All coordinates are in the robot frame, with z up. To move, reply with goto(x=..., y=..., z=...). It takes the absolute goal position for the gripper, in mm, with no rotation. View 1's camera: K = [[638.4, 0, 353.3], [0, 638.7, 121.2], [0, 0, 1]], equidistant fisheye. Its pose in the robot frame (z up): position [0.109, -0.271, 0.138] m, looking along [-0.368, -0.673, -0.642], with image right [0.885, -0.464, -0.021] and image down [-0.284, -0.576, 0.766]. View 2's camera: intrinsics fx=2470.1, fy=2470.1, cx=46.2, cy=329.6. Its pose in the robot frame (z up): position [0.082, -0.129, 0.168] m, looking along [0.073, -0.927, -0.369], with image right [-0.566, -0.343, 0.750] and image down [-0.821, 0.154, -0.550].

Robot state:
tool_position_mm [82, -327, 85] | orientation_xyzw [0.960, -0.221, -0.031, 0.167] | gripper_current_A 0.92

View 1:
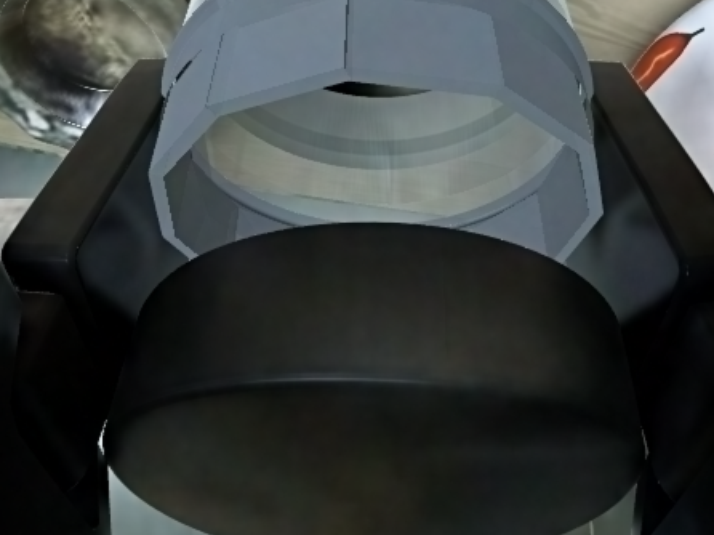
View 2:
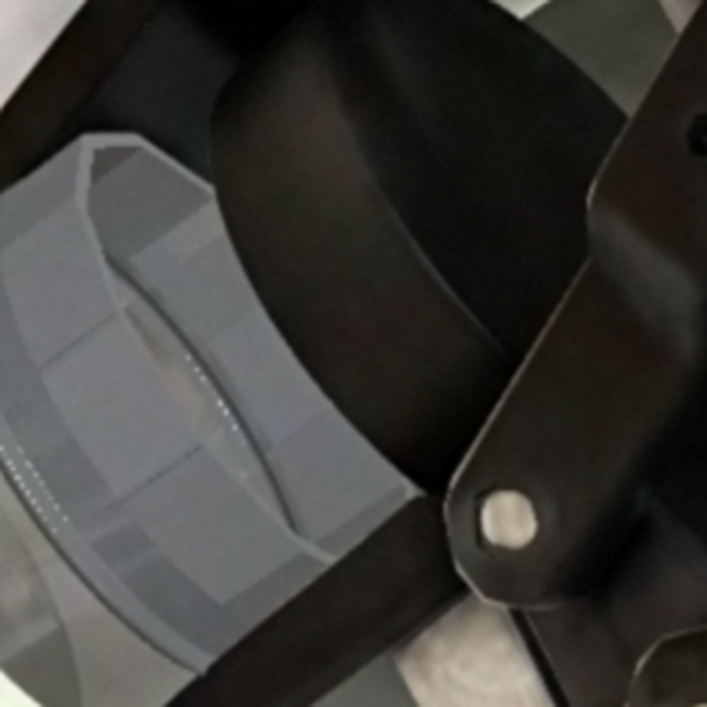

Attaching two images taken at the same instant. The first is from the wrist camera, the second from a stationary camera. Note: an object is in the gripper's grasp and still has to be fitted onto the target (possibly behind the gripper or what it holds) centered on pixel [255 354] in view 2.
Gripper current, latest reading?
0.92 A
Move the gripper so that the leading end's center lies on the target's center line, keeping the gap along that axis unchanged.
goto(x=87, y=-317, z=85)
